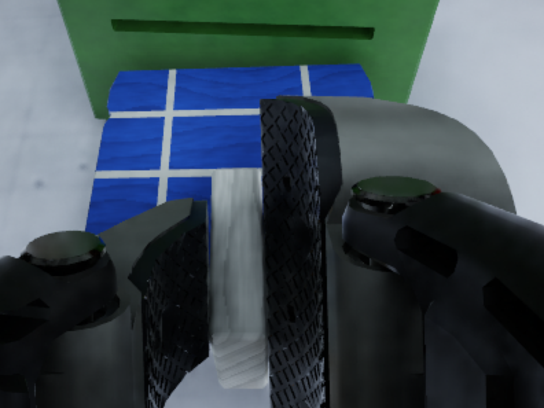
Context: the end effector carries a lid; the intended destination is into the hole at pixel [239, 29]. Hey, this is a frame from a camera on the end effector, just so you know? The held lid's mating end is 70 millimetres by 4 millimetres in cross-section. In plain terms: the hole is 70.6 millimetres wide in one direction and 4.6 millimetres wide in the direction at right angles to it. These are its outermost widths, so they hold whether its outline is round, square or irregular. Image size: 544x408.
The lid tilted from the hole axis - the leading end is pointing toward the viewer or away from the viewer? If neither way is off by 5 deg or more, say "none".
none

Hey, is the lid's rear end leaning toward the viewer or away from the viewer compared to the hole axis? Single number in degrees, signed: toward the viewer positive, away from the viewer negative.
0

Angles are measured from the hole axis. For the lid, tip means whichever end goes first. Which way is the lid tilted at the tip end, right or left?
Left

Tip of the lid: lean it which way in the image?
Right

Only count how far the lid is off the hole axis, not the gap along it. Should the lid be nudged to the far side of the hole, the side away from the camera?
No

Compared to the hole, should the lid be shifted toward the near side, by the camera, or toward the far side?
Toward the near side, 11.4 mm.

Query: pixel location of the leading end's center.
[237, 71]

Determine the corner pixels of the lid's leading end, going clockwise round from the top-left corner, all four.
[117, 70], [361, 62], [359, 72], [120, 79]

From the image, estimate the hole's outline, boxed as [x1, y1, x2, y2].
[110, 19, 375, 39]

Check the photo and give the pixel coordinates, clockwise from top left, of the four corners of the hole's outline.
[110, 19], [375, 27], [372, 39], [113, 31]

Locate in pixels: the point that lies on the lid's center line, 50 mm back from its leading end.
[240, 240]

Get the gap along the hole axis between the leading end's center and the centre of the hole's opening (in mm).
5.0 mm

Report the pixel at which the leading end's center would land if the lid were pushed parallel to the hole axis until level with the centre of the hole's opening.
[239, 58]
